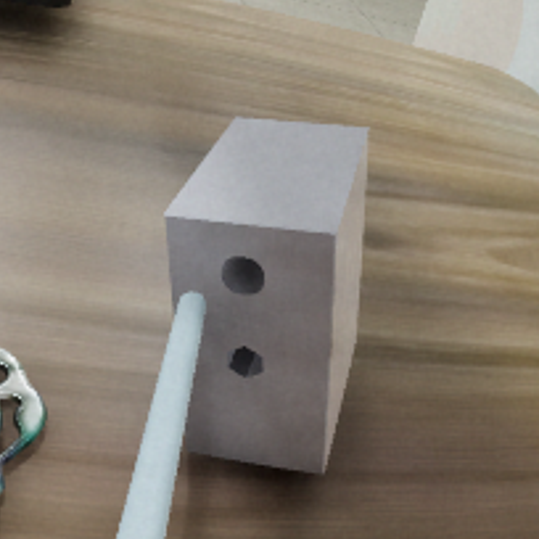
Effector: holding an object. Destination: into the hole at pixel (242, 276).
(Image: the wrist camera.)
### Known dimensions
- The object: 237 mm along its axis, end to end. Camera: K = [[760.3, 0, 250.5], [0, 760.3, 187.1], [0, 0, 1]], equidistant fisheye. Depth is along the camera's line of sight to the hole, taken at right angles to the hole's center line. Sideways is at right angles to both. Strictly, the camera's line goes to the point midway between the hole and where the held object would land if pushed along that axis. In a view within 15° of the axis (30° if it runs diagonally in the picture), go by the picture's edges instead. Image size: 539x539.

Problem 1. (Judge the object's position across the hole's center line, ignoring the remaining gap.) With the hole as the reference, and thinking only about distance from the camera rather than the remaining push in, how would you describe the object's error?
Further from the camera than the target
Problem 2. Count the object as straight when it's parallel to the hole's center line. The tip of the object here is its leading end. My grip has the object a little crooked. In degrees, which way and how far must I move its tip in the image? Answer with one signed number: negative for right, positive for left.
-9°
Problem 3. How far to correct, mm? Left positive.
-5 mm
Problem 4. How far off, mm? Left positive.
5 mm
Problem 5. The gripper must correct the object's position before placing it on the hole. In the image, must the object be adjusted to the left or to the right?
To the right
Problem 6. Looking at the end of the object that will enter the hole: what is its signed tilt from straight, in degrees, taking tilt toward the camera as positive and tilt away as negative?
-6°
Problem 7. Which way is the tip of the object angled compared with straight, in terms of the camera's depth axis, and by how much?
Away from the camera, 6°
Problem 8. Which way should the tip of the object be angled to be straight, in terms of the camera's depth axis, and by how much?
Toward the camera, 6°
